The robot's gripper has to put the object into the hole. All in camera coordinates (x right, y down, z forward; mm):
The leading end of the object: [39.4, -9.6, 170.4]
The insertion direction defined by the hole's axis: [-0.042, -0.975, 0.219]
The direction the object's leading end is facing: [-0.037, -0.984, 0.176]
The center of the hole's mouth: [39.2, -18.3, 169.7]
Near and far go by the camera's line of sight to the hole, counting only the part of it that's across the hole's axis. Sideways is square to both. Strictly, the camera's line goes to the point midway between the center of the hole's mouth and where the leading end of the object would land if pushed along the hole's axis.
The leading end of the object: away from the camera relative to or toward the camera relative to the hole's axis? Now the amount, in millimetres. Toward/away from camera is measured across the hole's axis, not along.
Away, 2 mm
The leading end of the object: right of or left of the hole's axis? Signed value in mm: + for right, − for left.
-1
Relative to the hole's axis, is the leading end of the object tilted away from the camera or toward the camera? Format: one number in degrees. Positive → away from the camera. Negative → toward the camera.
-2
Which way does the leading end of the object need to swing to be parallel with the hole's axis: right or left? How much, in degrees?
Left, 1 degree
